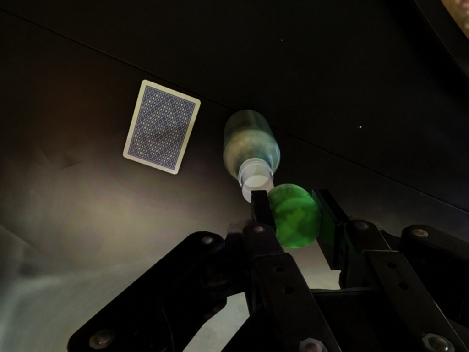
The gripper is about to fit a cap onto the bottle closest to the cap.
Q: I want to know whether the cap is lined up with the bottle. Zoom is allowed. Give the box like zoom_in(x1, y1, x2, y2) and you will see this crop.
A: zoom_in(200, 120, 340, 260)
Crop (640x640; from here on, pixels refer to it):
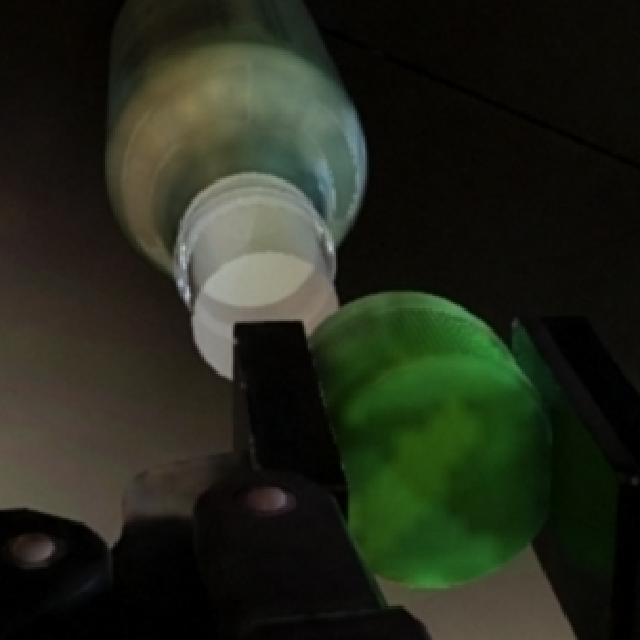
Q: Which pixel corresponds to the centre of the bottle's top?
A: (265, 320)
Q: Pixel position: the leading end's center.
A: (396, 398)
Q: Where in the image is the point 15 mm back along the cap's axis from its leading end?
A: (421, 446)
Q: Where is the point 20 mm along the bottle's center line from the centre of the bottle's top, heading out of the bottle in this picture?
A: (277, 382)
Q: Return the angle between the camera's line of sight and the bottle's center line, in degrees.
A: 24
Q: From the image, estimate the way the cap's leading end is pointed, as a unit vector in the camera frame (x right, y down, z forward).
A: [-0.02, -0.24, 0.97]
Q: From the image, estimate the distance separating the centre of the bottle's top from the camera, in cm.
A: 22.2 cm
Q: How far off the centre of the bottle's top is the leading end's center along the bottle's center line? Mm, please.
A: 46 mm
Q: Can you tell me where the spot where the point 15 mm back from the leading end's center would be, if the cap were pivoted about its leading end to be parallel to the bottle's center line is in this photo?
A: (419, 463)
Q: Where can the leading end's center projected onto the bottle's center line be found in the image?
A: (295, 480)
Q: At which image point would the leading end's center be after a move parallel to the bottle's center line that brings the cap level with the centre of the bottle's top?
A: (346, 251)
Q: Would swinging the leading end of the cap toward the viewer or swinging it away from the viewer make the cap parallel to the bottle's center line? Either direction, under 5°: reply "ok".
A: Toward
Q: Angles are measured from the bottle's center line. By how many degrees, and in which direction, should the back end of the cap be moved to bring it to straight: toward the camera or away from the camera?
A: 7°, away from the camera
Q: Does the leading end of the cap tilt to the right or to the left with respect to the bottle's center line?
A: Left
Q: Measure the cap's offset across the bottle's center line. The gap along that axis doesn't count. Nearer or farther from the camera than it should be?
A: nearer
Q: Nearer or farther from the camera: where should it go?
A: farther
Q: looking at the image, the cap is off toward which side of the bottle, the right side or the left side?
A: the right side
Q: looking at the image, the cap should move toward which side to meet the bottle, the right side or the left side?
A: the left side
